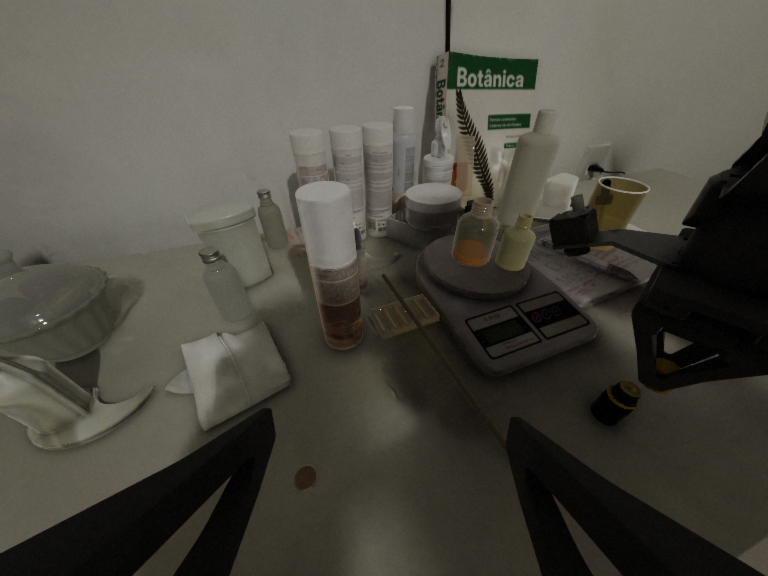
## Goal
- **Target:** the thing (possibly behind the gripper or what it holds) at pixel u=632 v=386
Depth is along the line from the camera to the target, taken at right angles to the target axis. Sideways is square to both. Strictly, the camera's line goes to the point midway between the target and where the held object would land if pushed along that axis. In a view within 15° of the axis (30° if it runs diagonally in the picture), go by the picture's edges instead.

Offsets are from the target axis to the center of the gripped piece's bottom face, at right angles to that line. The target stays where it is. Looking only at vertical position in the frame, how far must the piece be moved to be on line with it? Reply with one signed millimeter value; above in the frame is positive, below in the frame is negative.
+7.0 mm
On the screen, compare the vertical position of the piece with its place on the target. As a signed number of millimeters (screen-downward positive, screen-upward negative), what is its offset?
+7.0 mm
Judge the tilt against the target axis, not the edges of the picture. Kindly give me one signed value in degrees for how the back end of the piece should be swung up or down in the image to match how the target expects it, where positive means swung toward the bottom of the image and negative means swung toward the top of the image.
+3°
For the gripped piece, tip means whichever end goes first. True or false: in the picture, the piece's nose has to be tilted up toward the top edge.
True
